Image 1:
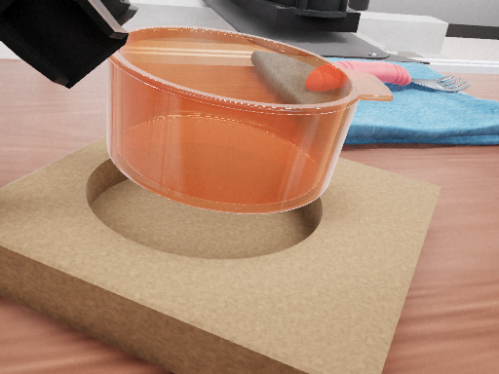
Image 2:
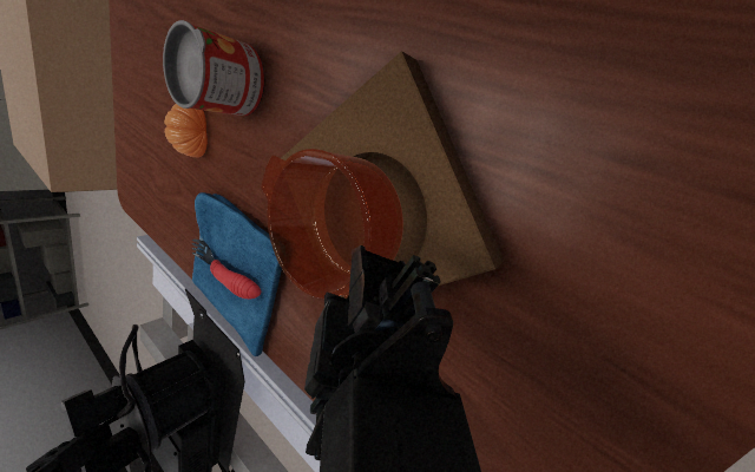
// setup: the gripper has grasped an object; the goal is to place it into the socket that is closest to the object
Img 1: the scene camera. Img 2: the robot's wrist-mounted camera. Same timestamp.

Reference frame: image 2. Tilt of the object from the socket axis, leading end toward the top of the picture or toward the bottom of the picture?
Down
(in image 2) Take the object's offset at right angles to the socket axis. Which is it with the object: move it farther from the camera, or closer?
Move it closer to the camera, 5.2 mm.
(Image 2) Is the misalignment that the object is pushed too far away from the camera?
Yes
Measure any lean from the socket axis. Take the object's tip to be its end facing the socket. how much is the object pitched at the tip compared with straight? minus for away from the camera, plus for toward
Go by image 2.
+2°
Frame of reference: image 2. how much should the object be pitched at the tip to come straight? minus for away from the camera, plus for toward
-2°
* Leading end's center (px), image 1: (219, 159)
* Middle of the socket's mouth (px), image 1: (206, 190)
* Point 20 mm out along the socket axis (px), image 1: (212, 141)
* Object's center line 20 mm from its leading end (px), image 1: (228, 109)
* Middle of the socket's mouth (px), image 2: (370, 216)
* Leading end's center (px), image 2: (353, 219)
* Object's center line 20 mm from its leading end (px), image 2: (332, 222)
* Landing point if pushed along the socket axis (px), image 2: (364, 217)
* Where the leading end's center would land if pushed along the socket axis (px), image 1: (216, 187)
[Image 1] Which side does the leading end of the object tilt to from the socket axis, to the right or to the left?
Left
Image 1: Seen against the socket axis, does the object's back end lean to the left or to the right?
Right
